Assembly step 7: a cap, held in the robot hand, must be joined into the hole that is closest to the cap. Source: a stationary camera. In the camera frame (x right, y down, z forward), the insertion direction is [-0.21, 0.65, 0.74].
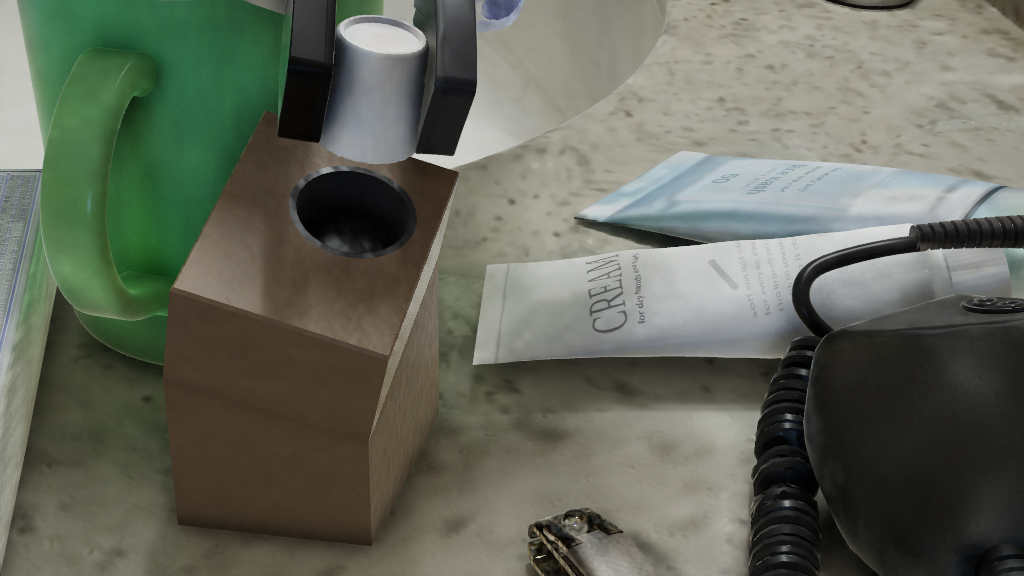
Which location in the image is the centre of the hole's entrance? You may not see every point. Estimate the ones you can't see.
(353, 210)

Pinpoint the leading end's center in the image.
(365, 138)

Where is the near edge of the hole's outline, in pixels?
(345, 252)

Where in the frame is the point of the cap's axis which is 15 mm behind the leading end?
(378, 58)

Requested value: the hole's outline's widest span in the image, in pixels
115 px

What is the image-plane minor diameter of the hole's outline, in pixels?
80 px

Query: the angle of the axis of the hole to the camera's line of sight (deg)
44 deg

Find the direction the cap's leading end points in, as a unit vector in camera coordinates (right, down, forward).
[-0.19, 0.82, 0.54]

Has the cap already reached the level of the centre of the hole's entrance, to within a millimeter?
no

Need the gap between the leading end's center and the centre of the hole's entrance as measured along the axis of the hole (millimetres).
18.1 mm

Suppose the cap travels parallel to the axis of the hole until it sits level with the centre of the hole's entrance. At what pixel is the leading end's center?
(351, 211)

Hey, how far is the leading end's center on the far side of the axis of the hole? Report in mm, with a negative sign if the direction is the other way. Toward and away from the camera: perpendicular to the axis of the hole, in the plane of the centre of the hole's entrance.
-0.2

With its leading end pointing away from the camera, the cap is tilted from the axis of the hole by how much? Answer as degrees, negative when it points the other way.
-15
